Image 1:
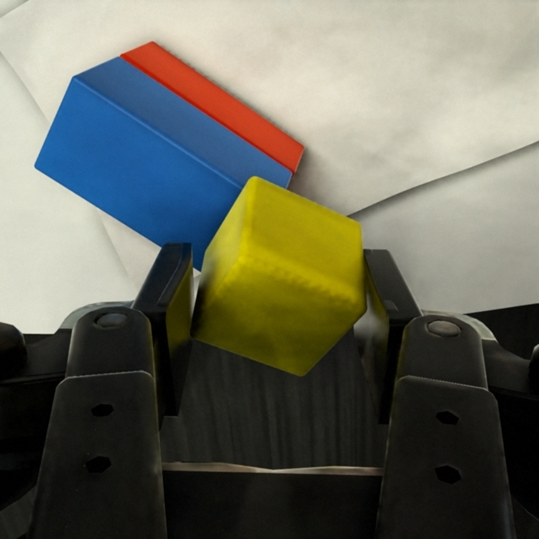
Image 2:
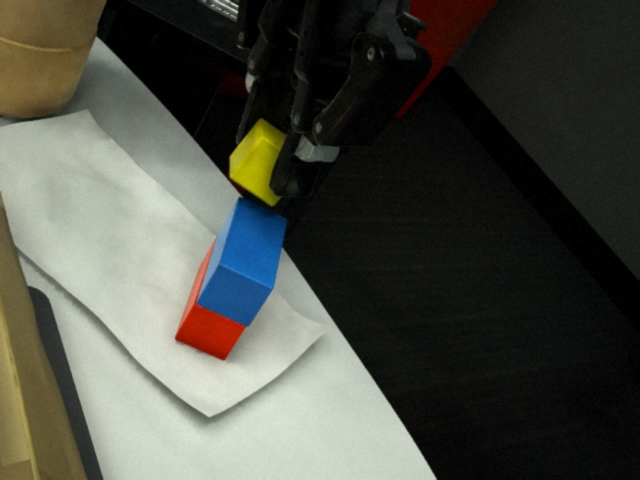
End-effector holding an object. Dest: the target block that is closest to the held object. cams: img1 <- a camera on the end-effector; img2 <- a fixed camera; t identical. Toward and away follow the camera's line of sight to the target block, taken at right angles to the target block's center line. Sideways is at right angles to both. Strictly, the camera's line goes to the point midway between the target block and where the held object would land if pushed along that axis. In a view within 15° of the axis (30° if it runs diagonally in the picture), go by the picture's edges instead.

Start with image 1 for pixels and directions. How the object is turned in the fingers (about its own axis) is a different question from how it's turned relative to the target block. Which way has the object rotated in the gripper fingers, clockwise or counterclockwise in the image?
Clockwise
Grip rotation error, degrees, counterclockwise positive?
-26°
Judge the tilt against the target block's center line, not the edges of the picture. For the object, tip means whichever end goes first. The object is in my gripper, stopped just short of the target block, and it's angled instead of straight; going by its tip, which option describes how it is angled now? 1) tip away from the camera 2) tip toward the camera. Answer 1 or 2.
2
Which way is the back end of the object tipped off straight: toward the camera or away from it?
The back end is tipped away from the camera.
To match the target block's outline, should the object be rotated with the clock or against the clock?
with
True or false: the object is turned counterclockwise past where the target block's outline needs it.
True
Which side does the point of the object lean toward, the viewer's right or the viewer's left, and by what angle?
The viewer's left, 13°
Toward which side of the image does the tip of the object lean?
Left
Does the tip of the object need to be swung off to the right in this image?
Yes.
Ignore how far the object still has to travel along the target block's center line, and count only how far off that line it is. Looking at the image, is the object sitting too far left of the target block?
No
